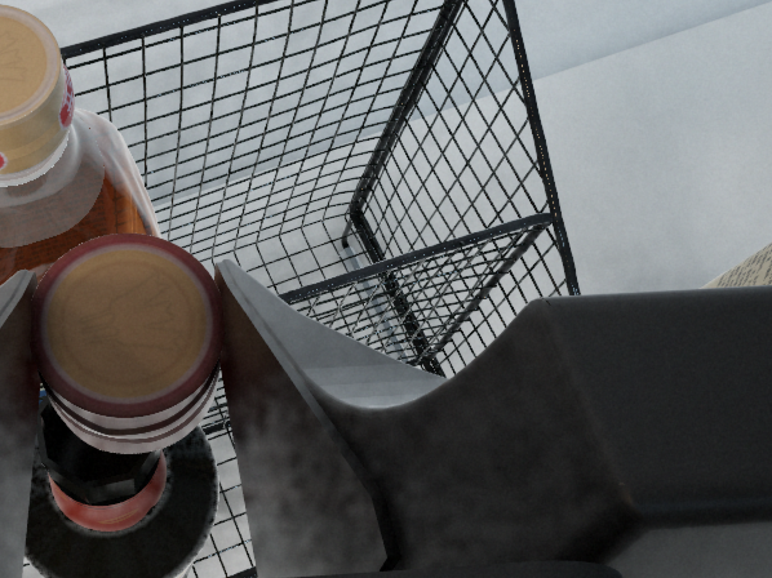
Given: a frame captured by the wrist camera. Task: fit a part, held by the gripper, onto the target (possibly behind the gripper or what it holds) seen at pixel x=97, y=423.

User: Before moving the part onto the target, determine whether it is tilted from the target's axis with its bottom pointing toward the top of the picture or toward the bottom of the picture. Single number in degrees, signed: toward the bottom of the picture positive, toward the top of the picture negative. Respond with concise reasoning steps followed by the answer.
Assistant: Bottom at (132, 370)
20 mm back along its center line: (127, 330)
If it were straight, that would be at (129, 335)
The difference has a component of 4.6 px toward the top of the picture
At about 5.85 px/mm, that's 4.6 / 5.85 = 0.8 mm
Its top leans asin(0.8 / 20) = 2° that way, so its bottom points toward the bottom of the picture
Final answer: 2

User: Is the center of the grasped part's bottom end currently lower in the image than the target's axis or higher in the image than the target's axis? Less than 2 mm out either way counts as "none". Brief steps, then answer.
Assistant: Bottom at (132, 370), target at (97, 423)
Gap along the axis ≈ 26.0 mm
Pushed straight on, it lands at (135, 405)
Its miss has a component of 18.7 px toward the top of the picture
Scale that way ≈ 4.71 px/mm
Offset = 18.7 / 4.71 = 4.0 mm
Final answer: Higher
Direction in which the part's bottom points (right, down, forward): [-0.01, 0.42, 0.91]
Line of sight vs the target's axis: 14°
